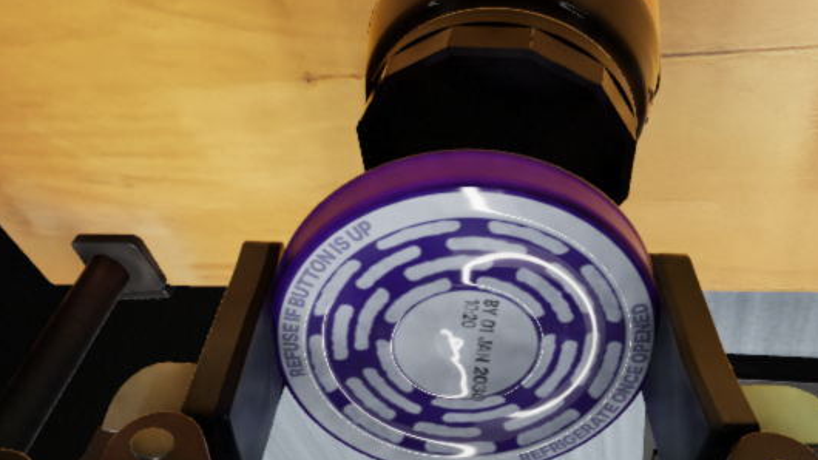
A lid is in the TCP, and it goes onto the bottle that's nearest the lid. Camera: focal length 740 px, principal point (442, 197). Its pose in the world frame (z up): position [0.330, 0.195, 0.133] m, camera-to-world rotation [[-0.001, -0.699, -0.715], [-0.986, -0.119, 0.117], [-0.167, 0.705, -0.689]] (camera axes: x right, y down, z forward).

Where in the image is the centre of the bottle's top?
(492, 163)
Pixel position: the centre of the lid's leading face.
(464, 313)
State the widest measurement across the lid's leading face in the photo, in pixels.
379
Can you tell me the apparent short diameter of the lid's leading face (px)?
293
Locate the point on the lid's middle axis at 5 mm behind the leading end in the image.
(465, 333)
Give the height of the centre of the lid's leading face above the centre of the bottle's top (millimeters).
39.1
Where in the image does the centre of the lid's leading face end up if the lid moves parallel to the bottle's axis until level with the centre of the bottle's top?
(491, 164)
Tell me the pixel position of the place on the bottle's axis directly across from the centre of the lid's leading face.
(465, 312)
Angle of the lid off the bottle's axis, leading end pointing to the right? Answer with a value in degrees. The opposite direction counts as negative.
-8.2
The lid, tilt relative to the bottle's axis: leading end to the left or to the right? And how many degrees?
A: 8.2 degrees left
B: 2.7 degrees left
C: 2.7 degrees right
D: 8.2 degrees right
A
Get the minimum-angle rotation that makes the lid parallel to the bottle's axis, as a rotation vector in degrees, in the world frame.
[-9, -14, 0]
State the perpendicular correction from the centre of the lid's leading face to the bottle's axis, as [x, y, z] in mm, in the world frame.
[0.5, -0.2, 0.0]
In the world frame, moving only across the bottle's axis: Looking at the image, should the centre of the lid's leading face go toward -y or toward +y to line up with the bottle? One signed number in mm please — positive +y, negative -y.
-0.2
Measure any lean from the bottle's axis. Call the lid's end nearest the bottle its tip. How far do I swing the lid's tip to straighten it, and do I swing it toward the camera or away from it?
14.8°, toward the camera
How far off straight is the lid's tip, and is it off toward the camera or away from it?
14.8°, away from the camera
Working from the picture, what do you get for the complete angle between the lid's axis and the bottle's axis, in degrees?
16.9
